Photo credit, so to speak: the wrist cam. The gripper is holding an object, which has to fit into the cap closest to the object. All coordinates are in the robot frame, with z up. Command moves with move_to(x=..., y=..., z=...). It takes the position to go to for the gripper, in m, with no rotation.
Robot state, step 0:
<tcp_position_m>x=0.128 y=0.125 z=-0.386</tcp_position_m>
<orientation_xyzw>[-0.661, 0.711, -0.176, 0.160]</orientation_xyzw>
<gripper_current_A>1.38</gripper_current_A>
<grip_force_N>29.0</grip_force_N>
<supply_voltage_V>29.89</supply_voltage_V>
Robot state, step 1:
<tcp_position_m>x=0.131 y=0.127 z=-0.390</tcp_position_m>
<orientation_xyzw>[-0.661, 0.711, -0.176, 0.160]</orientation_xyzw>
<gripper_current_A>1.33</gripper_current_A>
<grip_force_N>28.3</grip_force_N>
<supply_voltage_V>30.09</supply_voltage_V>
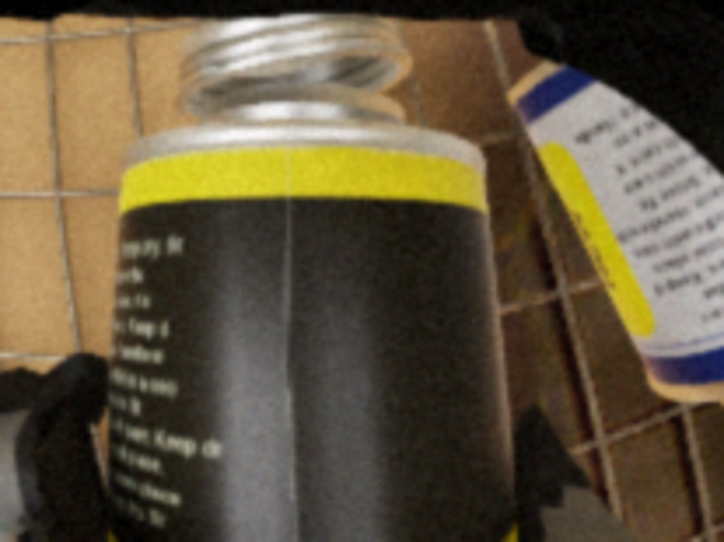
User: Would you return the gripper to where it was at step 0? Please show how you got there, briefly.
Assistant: Now at x=0.131 y=0.127 z=-0.390
Move by x=-0.003 y=-0.002 z=0.004
x: 0.131 - 0.003 = 0.128
y: 0.127 - 0.002 = 0.125
z: -0.390 + 0.004 = -0.386
Final answer: move_to(x=0.128, y=0.125, z=-0.386)
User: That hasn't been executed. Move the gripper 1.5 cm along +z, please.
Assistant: move_to(x=0.131, y=0.127, z=-0.375)
